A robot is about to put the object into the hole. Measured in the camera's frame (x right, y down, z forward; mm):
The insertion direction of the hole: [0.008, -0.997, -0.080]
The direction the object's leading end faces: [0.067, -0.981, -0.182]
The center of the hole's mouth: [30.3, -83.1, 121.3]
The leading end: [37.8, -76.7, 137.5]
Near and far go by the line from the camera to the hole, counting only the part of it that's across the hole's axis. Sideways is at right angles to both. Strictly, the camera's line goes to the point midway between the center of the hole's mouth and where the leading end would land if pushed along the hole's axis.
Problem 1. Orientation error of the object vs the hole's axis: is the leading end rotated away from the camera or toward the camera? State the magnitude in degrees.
5 deg toward
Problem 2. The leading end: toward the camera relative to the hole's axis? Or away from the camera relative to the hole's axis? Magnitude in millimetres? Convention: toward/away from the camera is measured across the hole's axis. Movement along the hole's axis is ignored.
17 mm away
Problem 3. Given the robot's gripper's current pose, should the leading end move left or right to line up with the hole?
Left
